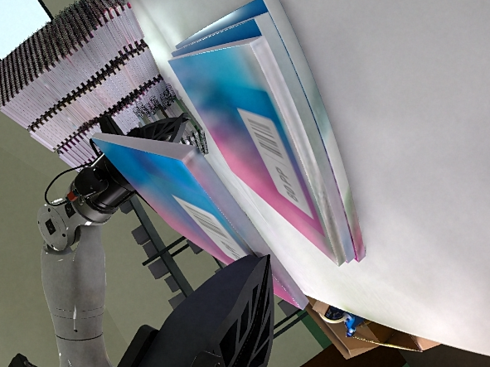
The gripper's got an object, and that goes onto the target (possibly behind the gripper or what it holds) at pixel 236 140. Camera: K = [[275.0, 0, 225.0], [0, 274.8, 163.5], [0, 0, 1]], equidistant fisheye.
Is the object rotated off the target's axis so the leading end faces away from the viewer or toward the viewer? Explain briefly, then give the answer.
If it were straight, the object would be seen about 95° from end-on
It's seen about 81° from end-on
Its back end leans 95 - 81 = 14° toward the viewer, so its leading end points away from the viewer
So: away

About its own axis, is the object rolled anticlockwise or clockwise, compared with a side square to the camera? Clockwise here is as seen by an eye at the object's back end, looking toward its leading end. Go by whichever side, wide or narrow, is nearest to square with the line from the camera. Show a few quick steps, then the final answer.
Across its leading end, its midline runs from (121, 135) to (224, 253)
Square to the camera, that would run from (117, 143) to (245, 263)
So it's rolled about 31° clockwise
So: clockwise

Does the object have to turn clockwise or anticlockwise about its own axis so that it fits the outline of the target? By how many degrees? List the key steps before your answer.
Across its leading end, its midline runs from (121, 135) to (224, 253)
Matched to the target, that would run from (121, 135) to (225, 254)
So it's rolled about 1° clockwise
So: 1° anticlockwise

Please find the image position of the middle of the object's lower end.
(180, 204)

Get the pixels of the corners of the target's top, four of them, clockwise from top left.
(167, 60), (249, 42), (339, 267), (231, 171)

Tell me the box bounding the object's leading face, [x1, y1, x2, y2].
[96, 132, 309, 301]

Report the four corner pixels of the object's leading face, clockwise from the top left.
(96, 132), (196, 145), (309, 301), (175, 222)

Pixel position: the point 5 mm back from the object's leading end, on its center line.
(175, 209)

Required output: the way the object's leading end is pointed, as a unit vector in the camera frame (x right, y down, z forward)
[0.63, -0.68, 0.37]

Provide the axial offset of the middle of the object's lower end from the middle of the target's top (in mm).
65.1

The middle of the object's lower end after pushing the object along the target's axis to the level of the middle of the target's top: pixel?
(248, 158)

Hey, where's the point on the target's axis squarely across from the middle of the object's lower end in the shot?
(167, 186)

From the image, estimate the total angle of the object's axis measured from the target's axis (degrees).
19
